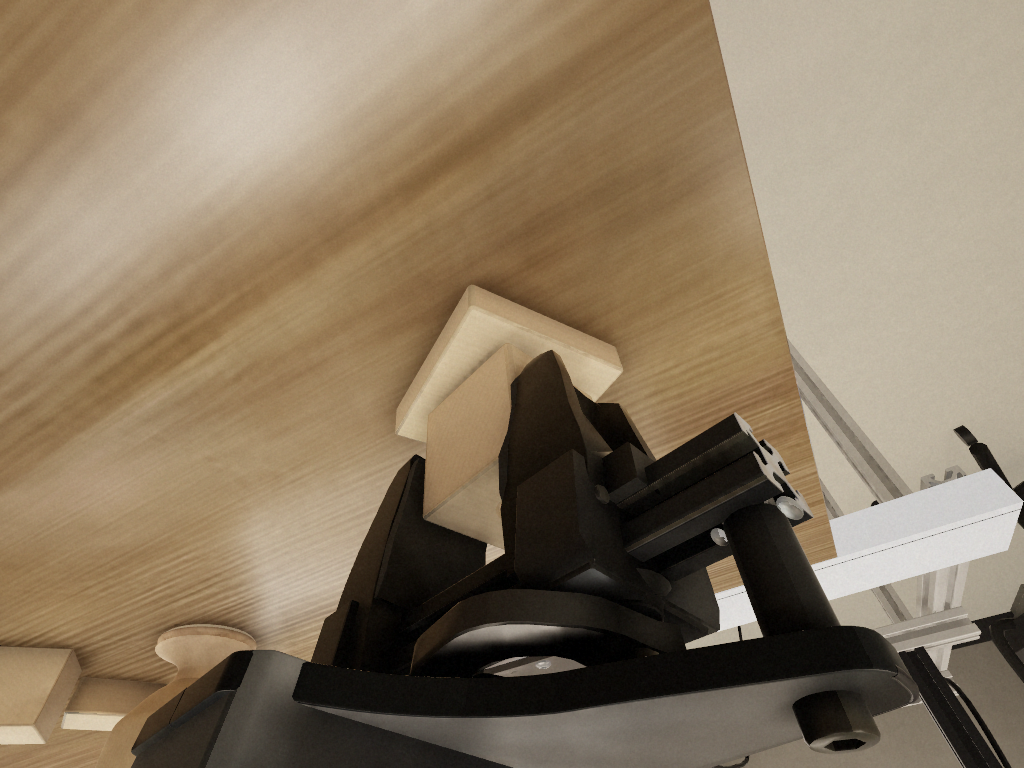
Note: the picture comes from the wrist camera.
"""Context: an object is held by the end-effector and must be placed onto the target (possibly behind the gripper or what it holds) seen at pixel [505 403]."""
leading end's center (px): x=509, y=406
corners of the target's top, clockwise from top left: x=471, y=304, x=626, y=370, x=530, y=474, x=392, y=435
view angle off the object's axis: 46°
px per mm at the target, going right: 3.9
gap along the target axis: 3 mm
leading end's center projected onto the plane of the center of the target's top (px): x=508, y=398
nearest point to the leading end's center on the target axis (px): x=506, y=412
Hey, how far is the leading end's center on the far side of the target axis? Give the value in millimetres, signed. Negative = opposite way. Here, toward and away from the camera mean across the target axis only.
-2
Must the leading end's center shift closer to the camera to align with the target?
no
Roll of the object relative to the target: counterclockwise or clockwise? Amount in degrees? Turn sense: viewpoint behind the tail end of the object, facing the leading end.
clockwise, 12°
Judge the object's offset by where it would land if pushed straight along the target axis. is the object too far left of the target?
no
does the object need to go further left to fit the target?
yes
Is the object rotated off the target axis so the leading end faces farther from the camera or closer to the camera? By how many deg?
0°
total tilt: 0°
